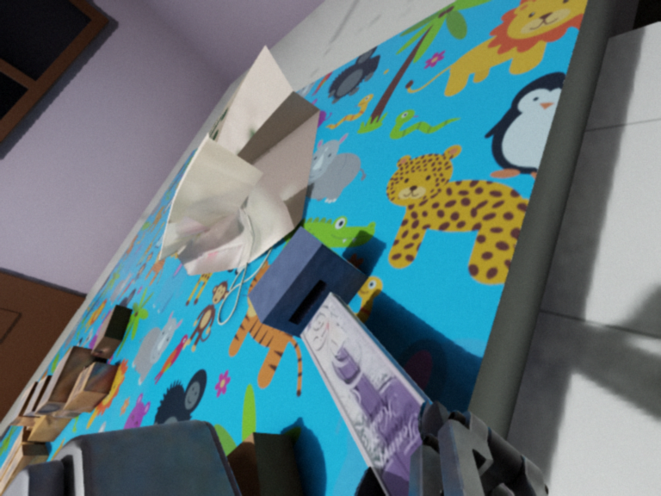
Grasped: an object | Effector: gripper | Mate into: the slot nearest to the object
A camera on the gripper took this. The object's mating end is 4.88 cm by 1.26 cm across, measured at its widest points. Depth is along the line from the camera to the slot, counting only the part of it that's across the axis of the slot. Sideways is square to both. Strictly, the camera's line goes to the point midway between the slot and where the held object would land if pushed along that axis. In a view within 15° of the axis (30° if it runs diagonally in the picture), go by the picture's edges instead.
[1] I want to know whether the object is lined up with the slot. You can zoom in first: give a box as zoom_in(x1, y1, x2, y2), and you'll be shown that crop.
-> zoom_in(240, 210, 510, 480)
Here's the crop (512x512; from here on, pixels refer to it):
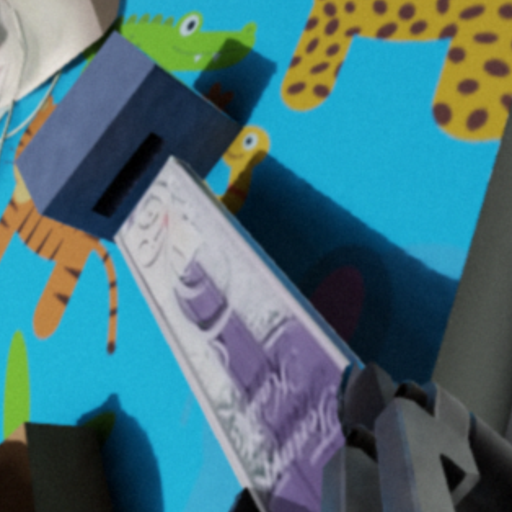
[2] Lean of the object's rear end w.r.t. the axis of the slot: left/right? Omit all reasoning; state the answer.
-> Left
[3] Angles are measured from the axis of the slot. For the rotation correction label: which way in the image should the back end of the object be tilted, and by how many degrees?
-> Right, 2°
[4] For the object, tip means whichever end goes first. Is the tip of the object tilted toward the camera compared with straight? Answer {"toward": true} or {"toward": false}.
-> {"toward": false}
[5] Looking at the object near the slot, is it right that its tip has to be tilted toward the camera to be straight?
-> Yes
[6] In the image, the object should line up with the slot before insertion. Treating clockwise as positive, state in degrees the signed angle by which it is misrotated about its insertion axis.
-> -3°
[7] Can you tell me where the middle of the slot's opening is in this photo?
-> (130, 175)
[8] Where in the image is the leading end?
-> (150, 200)
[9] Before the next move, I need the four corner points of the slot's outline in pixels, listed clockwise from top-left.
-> (150, 131), (168, 142), (110, 218), (90, 210)
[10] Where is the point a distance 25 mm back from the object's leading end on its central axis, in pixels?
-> (171, 231)
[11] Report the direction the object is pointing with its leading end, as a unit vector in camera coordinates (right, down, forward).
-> [-0.41, -0.35, 0.84]
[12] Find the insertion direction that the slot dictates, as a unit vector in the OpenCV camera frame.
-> [-0.48, -0.39, 0.79]
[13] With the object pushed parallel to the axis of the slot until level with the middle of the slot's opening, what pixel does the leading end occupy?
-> (130, 174)
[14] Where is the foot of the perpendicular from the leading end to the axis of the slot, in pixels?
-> (149, 201)
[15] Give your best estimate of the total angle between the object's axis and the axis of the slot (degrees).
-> 6
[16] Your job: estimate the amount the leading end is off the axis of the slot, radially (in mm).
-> 1
